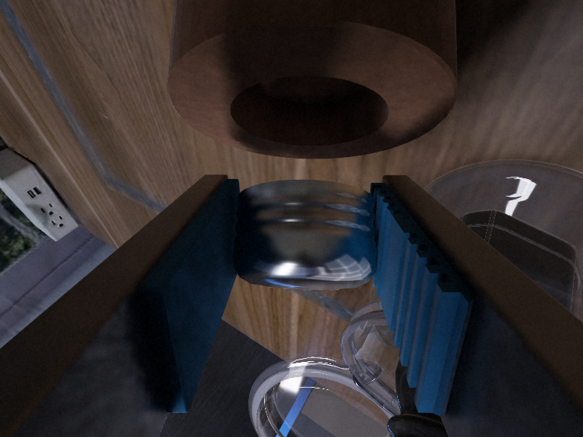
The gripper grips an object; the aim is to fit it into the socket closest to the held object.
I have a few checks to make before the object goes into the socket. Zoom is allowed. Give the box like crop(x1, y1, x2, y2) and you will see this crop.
crop(170, 70, 510, 410)
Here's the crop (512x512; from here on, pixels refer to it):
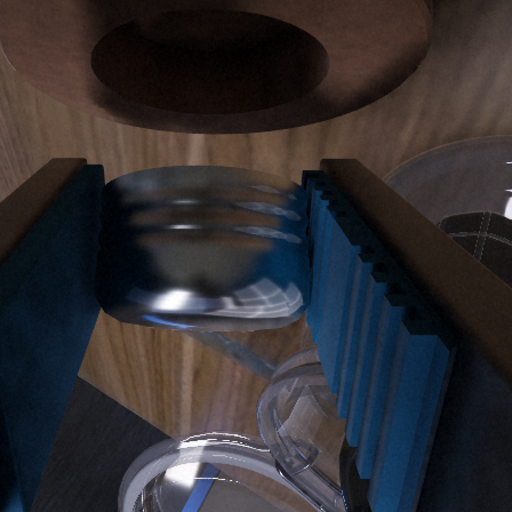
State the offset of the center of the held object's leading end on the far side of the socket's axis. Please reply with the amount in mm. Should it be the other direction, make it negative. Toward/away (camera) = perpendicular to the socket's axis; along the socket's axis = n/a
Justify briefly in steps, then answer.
Leading end at (204, 200), socket at (208, 74)
Gap along the axis ≈ 17.9 mm
Pushed straight in, it lands at (207, 96)
Its miss has a component of 22.8 px away from the camera
Scale that way ≈ 2.51 px/mm
Offset = 22.8 / 2.51 = 9.1 mm
Answer: 9.1
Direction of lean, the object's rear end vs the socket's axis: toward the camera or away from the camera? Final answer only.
toward
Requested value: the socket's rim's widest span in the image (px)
239 px
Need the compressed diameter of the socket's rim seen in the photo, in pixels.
105 px
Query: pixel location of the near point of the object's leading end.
(205, 165)
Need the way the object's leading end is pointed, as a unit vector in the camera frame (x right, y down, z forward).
[0.04, -0.97, 0.23]
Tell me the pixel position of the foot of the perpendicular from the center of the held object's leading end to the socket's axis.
(204, 190)
